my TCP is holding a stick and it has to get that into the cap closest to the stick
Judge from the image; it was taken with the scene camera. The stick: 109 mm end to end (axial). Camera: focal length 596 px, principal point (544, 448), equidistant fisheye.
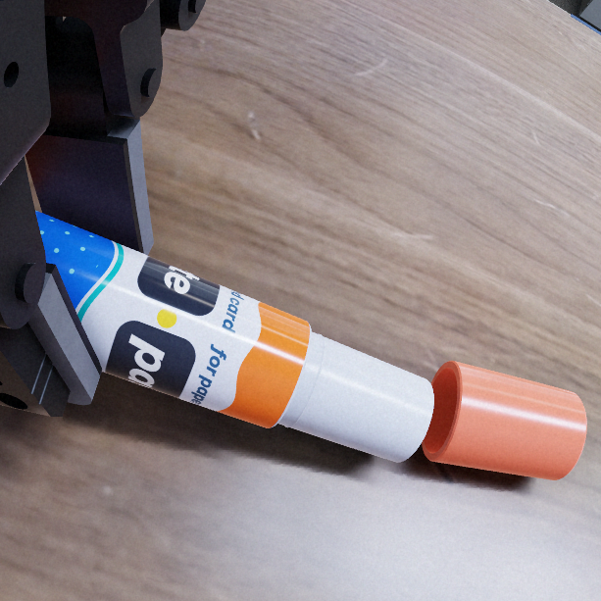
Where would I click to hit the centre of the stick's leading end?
(409, 420)
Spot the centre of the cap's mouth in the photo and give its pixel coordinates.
(439, 410)
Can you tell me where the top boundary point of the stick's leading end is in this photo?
(423, 378)
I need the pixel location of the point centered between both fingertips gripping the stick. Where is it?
(72, 296)
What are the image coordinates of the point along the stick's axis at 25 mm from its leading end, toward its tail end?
(313, 384)
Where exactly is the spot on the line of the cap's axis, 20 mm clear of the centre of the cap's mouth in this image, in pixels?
(360, 394)
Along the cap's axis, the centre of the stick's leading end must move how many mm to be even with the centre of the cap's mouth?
7.9 mm
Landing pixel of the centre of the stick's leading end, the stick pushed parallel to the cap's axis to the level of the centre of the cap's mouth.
(440, 426)
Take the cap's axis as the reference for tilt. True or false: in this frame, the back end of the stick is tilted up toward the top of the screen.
True
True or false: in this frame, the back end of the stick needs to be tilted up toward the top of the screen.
False
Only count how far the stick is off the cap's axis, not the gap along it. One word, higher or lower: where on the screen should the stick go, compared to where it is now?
higher
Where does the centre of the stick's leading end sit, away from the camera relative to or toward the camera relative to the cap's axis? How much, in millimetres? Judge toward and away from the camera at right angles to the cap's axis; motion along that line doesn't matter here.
Toward, 3.1 mm
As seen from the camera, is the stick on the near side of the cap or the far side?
near
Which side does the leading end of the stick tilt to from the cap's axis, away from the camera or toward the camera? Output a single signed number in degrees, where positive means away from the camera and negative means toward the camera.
9
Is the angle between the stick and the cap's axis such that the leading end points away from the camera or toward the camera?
Away
